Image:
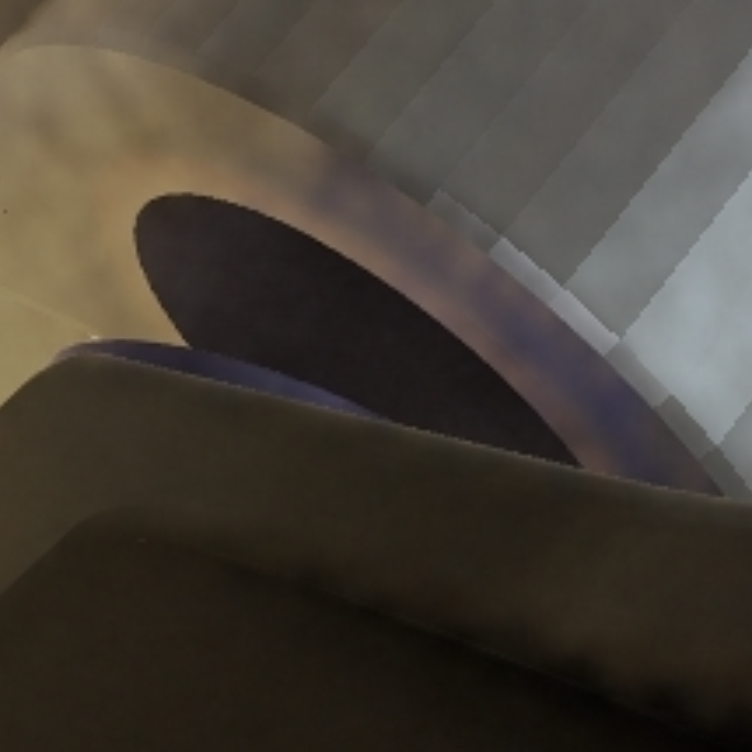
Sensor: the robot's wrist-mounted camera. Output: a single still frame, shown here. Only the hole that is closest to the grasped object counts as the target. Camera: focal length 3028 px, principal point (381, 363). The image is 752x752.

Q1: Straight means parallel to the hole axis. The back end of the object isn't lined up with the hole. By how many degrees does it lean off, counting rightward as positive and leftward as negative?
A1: +15°
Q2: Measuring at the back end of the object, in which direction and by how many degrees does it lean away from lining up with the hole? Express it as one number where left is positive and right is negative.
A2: -15°
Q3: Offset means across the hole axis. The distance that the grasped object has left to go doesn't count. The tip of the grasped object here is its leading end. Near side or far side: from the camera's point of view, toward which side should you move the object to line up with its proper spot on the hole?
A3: Far side
